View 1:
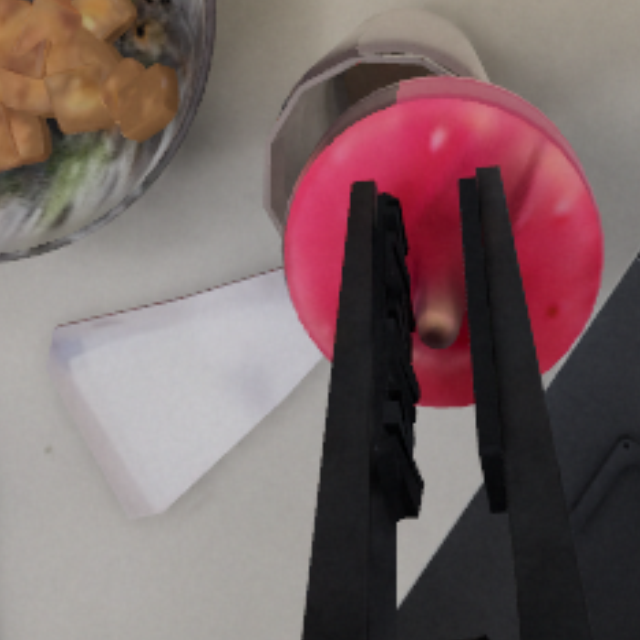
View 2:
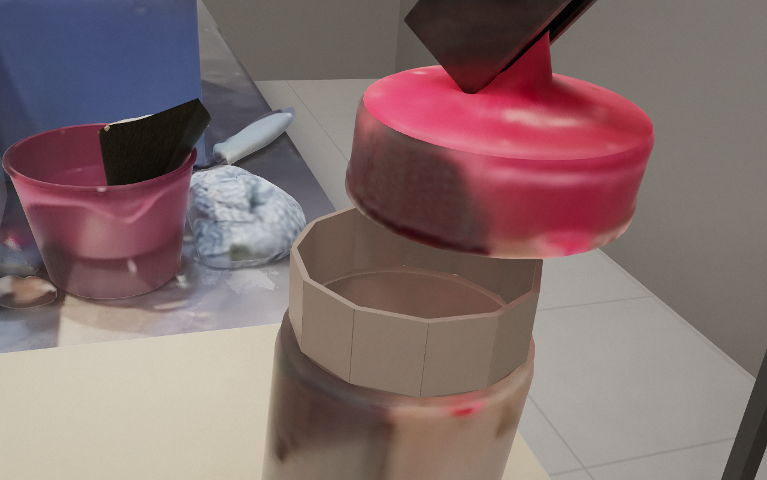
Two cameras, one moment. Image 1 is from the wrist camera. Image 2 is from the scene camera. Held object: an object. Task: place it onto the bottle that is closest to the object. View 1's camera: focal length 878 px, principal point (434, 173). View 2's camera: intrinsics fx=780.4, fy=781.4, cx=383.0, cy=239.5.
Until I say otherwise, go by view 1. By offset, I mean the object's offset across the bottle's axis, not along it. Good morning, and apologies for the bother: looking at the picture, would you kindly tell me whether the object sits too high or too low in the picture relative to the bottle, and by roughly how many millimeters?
Too low, by 7.3 mm
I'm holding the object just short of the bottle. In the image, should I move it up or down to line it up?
up
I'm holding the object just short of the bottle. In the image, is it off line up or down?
down
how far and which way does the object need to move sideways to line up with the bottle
12.6 mm left
